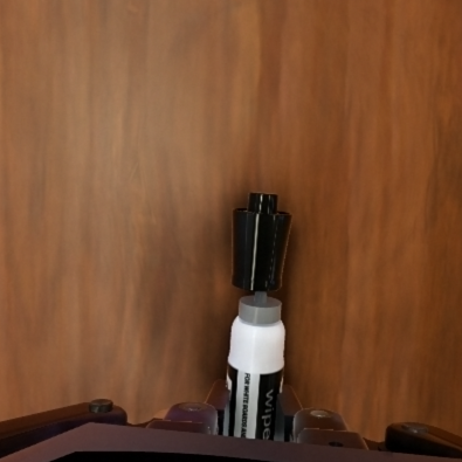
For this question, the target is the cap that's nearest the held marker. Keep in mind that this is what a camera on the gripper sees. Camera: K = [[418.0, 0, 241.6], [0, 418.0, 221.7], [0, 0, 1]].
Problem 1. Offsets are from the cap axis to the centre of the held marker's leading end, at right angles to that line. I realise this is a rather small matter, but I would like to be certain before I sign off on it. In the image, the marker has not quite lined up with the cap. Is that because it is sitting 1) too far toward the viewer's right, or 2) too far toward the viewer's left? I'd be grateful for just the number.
1
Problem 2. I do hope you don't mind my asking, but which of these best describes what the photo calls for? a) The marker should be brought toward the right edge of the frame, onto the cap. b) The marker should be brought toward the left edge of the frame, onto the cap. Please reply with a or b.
b
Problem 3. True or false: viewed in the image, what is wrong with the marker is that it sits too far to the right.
True
